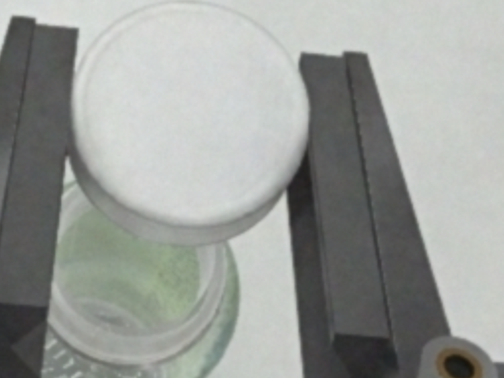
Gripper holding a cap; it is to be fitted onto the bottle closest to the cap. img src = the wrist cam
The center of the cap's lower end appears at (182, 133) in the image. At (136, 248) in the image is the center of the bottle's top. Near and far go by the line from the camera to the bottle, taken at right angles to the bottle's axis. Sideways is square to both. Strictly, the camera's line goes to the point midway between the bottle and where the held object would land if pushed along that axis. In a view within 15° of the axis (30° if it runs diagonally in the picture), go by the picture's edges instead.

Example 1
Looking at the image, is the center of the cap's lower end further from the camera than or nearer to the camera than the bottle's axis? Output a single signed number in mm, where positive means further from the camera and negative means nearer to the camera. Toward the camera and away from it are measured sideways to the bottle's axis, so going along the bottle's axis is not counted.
12.7

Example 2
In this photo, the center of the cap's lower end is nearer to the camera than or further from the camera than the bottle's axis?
further

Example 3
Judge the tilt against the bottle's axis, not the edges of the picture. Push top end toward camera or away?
away

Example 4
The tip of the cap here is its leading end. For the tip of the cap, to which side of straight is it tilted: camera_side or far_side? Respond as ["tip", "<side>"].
["tip", "far_side"]
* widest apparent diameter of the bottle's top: 178 px
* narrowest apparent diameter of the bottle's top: 171 px
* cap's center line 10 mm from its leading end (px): (189, 113)
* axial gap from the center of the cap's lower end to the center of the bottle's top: 32.4 mm
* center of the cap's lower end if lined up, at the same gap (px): (156, 198)
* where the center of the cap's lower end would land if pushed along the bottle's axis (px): (158, 191)
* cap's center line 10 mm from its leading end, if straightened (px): (190, 111)
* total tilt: 3 degrees
